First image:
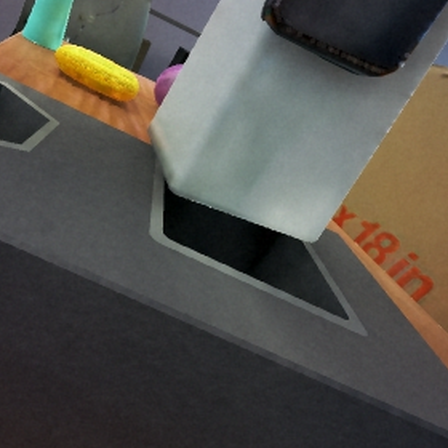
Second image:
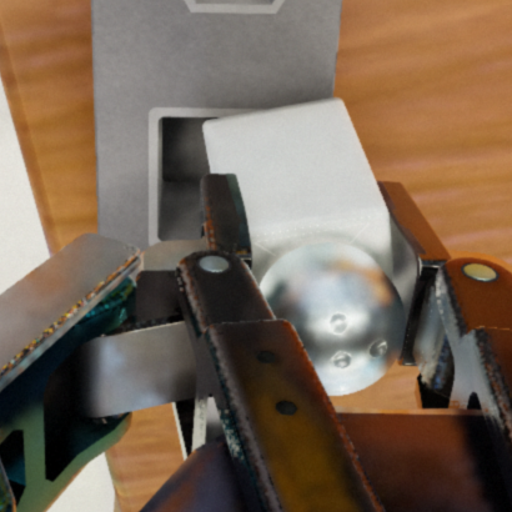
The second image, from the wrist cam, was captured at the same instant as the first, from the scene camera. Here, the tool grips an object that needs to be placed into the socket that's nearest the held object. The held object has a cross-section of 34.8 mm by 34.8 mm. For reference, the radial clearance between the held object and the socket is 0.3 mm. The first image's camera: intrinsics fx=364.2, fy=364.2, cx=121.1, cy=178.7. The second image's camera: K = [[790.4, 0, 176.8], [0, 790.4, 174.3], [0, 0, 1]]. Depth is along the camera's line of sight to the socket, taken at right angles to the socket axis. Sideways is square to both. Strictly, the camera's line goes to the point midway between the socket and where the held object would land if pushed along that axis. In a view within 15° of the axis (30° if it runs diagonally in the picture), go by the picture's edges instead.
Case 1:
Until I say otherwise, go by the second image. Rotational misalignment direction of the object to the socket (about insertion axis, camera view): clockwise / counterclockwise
counterclockwise

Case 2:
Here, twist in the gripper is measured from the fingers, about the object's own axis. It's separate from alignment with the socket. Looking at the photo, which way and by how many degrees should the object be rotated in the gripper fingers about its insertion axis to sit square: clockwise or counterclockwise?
clockwise, 13°

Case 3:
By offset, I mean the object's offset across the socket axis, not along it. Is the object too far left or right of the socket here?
right

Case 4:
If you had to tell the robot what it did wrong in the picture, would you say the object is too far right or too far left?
I'd say it's too far right.

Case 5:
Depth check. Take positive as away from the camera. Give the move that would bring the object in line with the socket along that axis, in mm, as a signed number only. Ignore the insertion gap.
+1.3

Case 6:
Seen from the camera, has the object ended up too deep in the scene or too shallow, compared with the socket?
Too shallow
